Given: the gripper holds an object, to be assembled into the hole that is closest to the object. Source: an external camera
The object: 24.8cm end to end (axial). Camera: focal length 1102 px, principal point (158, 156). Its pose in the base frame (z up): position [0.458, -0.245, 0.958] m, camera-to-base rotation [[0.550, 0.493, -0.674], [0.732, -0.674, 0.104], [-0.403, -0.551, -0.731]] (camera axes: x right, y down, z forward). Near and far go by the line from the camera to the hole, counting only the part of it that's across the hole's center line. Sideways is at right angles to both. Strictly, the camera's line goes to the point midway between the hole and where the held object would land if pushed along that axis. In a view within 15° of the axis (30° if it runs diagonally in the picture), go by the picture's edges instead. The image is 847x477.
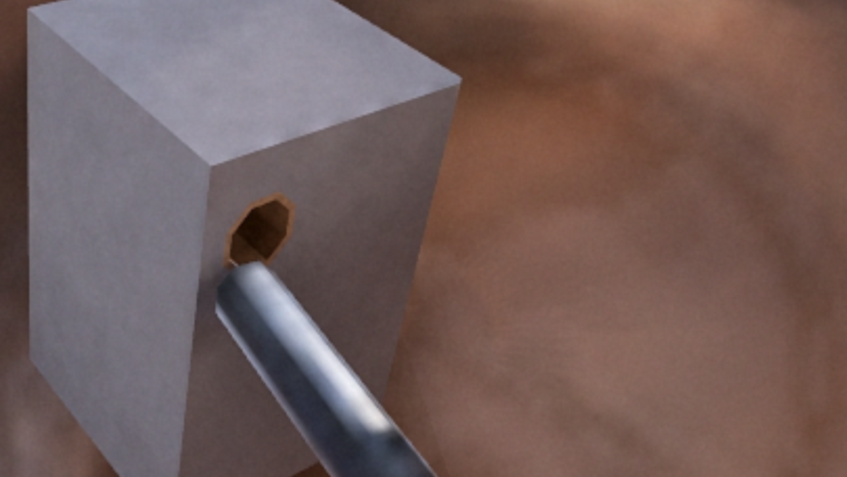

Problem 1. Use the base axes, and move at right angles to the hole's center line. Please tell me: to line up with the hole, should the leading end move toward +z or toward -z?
+z
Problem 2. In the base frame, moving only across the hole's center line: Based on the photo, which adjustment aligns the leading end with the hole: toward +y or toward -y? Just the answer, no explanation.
+y
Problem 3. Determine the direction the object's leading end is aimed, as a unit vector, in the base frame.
[-0.97, 0.13, -0.22]
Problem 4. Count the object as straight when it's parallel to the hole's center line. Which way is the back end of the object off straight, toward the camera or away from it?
Toward the camera, by 14°.
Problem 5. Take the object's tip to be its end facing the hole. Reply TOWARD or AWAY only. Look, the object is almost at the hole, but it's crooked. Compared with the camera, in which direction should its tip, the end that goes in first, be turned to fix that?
TOWARD
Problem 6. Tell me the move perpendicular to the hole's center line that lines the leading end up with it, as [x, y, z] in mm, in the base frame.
[0.0, 5.5, 3.4]
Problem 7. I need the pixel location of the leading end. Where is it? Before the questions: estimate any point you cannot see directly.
(243, 290)
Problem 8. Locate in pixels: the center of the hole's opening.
(259, 235)
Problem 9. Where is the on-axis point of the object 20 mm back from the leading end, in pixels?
(325, 399)
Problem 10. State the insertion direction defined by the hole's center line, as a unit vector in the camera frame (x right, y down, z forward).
[-0.55, -0.49, 0.67]
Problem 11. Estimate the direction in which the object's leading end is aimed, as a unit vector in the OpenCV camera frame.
[-0.34, -0.44, 0.83]
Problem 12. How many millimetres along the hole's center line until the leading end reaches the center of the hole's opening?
2 mm
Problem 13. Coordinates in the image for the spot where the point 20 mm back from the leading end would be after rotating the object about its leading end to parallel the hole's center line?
(360, 402)
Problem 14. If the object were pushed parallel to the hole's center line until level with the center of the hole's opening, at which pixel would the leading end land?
(235, 282)
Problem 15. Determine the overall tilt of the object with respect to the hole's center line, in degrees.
15
